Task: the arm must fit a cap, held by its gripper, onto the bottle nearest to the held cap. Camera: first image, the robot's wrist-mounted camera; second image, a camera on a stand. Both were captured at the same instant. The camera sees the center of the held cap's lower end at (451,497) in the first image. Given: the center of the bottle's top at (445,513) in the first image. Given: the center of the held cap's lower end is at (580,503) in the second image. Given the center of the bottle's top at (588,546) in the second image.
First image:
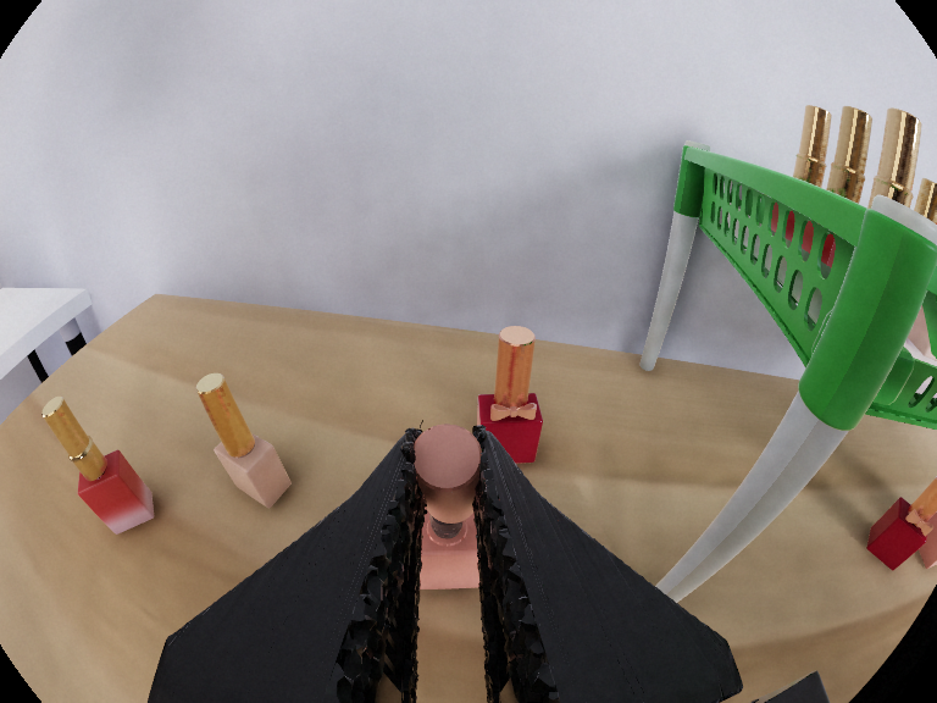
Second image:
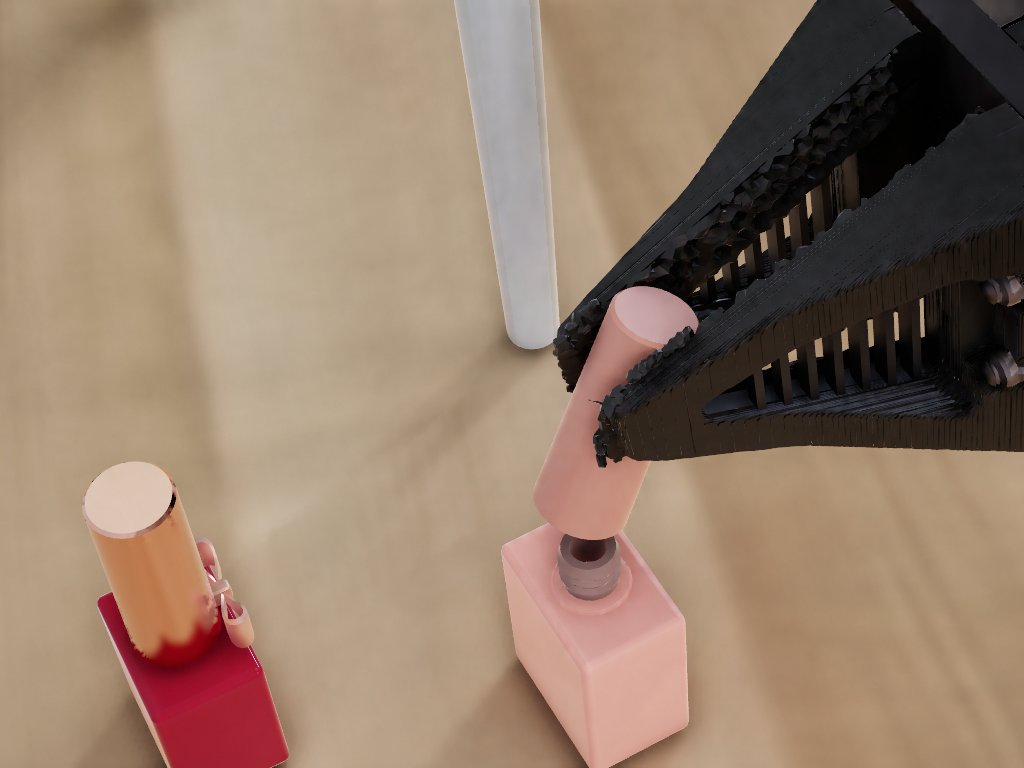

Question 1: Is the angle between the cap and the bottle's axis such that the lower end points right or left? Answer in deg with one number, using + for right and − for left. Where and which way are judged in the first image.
1
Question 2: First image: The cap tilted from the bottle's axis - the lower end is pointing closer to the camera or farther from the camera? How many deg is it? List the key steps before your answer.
If it were straight, the cap would be seen about 33° from end-on
It's seen about 12° from end-on
Its tail end leans 33 - 12 = 21° closer to the camera, so its lower end points farther from the camera
=> farther, 21°
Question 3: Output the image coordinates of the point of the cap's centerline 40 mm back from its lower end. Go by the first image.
(447,461)
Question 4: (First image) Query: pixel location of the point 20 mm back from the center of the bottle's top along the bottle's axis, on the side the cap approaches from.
(443,479)
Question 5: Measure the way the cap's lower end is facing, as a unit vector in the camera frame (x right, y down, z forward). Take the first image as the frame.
[-0.02, 0.55, 0.83]
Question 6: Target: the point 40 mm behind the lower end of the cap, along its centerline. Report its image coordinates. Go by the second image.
(649,333)
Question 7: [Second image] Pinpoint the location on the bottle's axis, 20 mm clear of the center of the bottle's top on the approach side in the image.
(581,479)
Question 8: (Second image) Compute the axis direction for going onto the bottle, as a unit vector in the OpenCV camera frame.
[0.08, 0.62, 0.78]
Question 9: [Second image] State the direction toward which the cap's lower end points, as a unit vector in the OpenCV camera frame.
[-0.26, 0.73, 0.64]
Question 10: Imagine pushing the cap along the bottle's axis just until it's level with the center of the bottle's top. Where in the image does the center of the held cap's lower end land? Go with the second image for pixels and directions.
(584,537)
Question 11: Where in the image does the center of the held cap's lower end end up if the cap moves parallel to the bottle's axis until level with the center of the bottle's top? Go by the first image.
(451,513)
